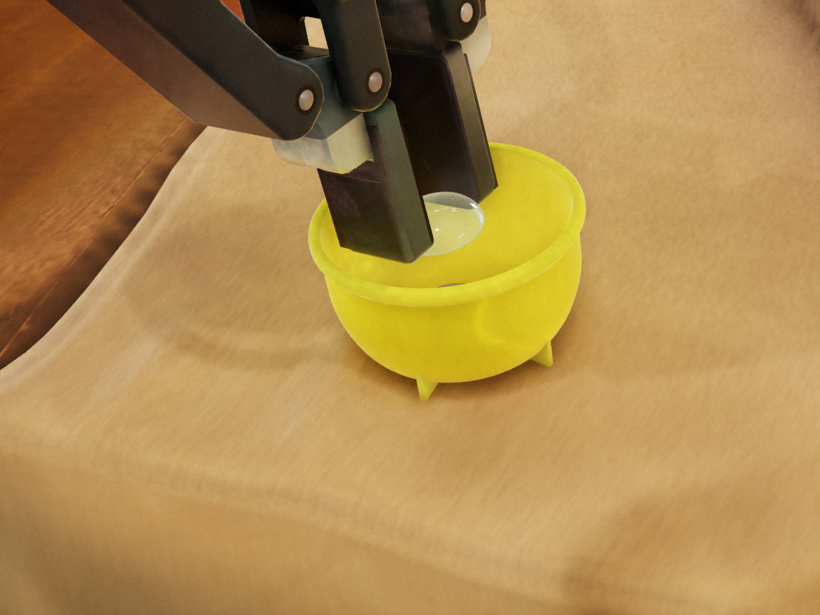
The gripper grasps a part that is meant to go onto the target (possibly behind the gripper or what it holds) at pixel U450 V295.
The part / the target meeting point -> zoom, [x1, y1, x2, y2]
[350, 190, 510, 350]
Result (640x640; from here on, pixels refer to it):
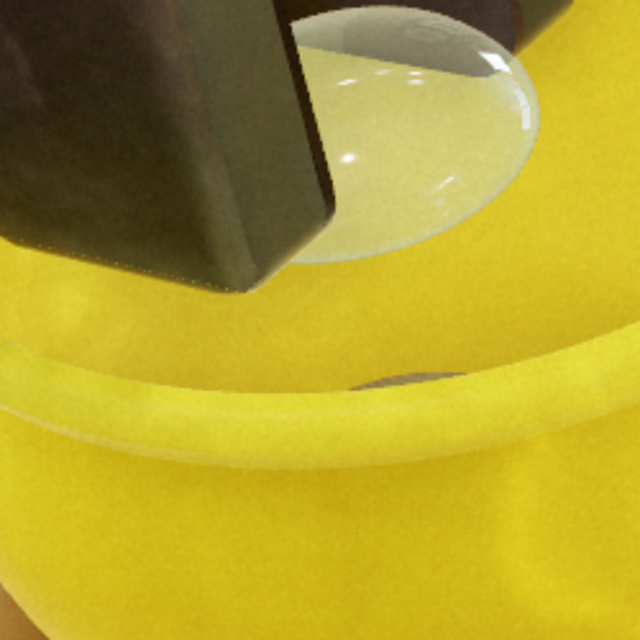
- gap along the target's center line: 15.9 mm
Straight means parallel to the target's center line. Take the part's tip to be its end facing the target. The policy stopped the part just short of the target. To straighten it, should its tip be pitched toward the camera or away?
Its tip should be pitched away from the camera.
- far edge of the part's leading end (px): (345, 88)
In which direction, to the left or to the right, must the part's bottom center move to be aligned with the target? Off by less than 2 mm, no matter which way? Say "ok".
ok
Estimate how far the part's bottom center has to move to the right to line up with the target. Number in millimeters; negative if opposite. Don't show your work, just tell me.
0.0
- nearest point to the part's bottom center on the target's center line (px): (361, 182)
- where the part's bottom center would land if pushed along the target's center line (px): (400, 420)
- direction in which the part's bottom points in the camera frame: [0.20, 0.82, 0.54]
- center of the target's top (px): (400, 422)
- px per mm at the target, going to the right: 18.1
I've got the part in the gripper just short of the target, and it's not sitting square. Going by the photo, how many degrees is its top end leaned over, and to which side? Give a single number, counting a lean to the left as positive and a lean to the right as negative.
2.6°
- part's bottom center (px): (360, 181)
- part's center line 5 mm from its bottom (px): (343, 102)
